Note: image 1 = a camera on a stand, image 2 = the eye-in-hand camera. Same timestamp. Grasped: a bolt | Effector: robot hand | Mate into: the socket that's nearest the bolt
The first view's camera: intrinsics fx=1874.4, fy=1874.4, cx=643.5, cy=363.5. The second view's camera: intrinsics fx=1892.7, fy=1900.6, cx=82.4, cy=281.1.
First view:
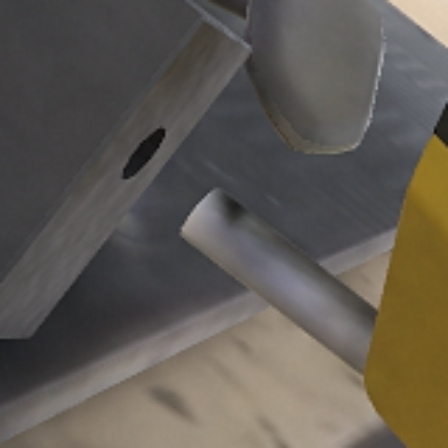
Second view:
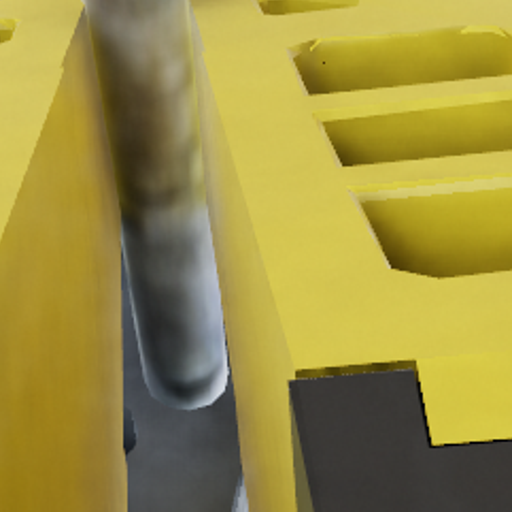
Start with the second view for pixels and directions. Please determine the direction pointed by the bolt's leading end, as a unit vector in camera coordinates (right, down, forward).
[0.12, 0.59, 0.80]
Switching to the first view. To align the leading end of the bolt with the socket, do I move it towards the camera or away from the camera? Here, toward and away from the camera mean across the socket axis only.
away
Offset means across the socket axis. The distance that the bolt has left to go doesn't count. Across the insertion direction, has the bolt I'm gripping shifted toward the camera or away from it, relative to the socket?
It has shifted toward the camera.
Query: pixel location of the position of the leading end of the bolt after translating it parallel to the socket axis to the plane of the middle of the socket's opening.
(120, 149)
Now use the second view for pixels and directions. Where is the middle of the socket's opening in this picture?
(95, 431)
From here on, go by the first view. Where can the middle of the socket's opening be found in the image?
(143, 153)
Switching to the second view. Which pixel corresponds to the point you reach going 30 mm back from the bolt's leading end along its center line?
(149, 103)
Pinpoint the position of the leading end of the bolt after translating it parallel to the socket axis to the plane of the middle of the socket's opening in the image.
(193, 443)
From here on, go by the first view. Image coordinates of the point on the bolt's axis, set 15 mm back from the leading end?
(328, 310)
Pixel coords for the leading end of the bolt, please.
(200, 211)
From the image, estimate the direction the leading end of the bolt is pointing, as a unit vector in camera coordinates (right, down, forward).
[-0.79, -0.61, -0.04]
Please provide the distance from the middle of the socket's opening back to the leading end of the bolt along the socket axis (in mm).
9.4 mm
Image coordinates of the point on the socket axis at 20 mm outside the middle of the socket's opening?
(306, 281)
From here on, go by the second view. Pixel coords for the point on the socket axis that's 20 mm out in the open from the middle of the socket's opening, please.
(67, 279)
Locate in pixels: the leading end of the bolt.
(185, 376)
